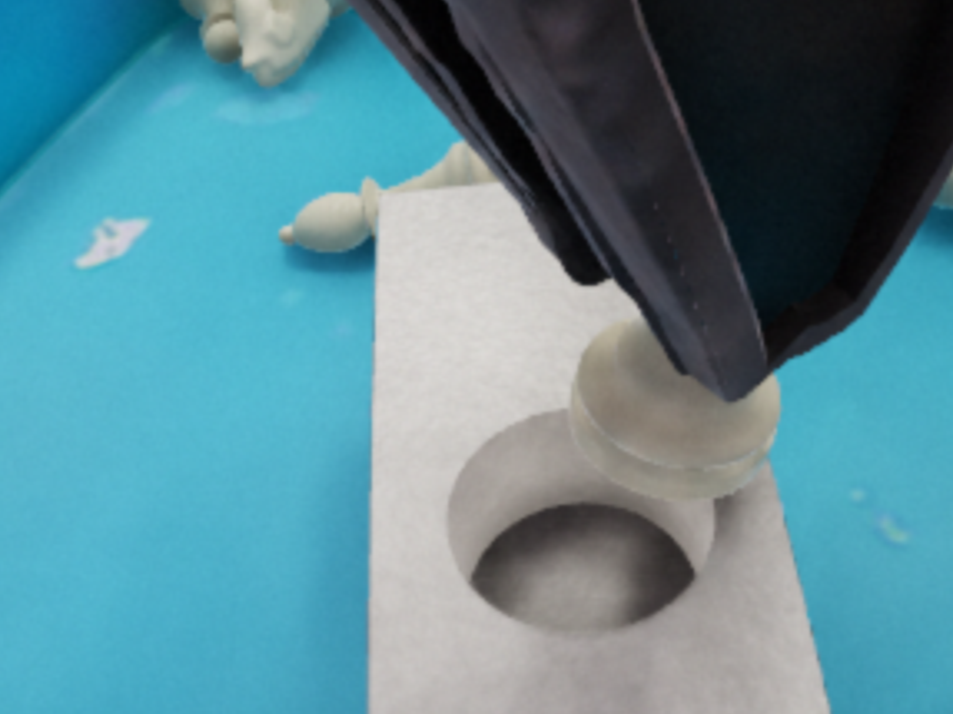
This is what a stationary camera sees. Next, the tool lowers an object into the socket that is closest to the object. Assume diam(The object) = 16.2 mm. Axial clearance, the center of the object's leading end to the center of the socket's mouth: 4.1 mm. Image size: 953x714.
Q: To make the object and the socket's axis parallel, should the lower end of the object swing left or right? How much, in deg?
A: right, 8.6°
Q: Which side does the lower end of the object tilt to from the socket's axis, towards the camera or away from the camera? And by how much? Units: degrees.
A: towards, 6.3°
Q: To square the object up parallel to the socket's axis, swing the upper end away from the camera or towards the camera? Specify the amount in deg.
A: towards, 6.3°
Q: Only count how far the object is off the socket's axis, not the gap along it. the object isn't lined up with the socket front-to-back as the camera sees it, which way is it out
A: back, away from the camera
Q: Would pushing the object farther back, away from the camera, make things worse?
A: Yes
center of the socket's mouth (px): (580, 513)
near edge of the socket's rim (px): (573, 633)
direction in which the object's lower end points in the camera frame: [-0.09, 0.73, 0.67]
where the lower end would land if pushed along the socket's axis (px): (667, 454)
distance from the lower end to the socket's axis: 9.0 mm
